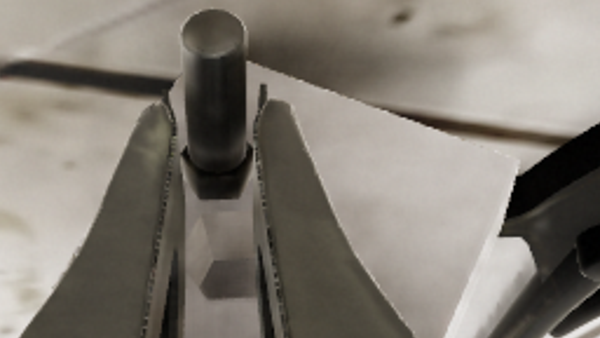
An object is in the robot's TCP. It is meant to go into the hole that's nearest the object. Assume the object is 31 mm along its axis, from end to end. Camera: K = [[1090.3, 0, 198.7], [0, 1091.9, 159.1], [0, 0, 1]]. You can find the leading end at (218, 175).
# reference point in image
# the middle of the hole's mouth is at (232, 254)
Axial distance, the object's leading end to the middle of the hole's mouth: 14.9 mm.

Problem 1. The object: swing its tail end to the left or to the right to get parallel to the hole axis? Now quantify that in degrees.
6.0 degrees left
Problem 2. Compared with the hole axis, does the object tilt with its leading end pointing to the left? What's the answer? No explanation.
yes
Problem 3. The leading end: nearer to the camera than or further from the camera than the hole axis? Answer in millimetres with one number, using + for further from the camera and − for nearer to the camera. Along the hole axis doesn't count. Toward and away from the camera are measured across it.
6
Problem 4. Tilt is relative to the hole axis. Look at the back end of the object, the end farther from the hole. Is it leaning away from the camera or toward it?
Away
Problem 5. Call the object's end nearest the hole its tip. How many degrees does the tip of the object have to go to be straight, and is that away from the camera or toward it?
6.1°, away from the camera
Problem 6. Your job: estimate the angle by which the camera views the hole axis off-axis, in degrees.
24.4
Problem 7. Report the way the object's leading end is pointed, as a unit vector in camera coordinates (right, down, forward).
[0.04, 0.59, 0.81]
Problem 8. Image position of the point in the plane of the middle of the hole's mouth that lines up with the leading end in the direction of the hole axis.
(227, 219)
